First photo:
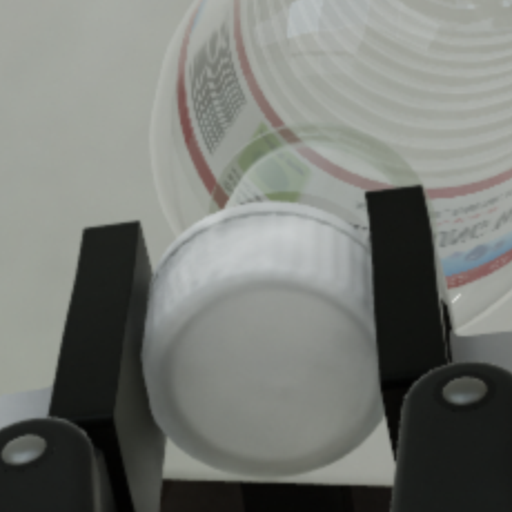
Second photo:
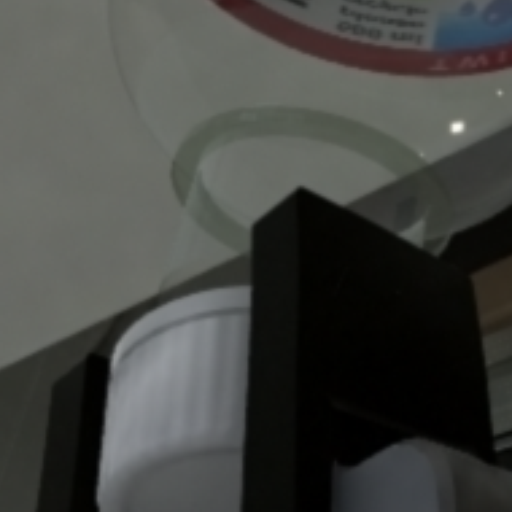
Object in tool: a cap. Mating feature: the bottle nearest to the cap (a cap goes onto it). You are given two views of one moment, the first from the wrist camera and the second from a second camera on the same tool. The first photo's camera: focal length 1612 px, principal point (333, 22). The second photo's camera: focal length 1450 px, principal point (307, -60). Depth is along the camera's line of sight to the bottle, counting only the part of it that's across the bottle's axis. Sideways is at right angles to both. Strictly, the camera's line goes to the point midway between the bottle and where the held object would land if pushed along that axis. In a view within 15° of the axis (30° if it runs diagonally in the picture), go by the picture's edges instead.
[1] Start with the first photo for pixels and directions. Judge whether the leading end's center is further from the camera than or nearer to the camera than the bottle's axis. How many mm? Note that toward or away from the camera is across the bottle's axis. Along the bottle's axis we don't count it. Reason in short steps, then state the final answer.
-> The first photo: leading end at (270, 306), bottle at (320, 234)
The second photo: leading end at (257, 376), bottle at (309, 206)
Let g be the gap along the axis, d the offset away from the first photo's camera, and s the offset to the right in the first photo
s ≈ -1.9 mm
In the first photo it looks 10.1 mm out along the axis: 0.49 g + 0.87 d + 0.01 s = 10.1
In the second photo it looks 16.7 mm out along the axis: 0.85 g + 0.46 d - 0.26 s = 16.7
Solving: g = 18.4 mm, d = 1.3 mm
Answer: Further, 1.3 mm
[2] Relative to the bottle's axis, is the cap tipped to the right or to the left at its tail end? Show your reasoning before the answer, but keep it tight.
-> Leading end at (270, 306)
10 mm back along its center line: (269, 355)
If it were straight, that would be at (249, 350)
The difference has a component of 19.9 px to the right
At about 9.03 px/mm, that's 19.9 / 9.03 = 2.2 mm
Its tail end leans asin(2.2 / 10) = 13° that way, so its leading end points to the left
Answer: Right
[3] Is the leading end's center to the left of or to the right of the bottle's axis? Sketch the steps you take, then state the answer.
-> Leading end at (270, 306), bottle at (320, 234)
Gap along the axis ≈ 18.3 mm
Pushed straight on, it lands at (303, 236)
Its miss has a component of 14.7 px to the left
Scale that way ≈ 7.88 px/mm
Offset = 14.7 / 7.88 = 1.9 mm
Answer: Left
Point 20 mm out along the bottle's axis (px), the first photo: (285, 311)
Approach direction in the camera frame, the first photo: [0.19, -0.33, 0.93]
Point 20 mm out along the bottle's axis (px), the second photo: (265, 385)
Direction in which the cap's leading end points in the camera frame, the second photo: [0.01, -0.65, 0.76]
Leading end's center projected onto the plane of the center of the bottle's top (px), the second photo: (297, 214)
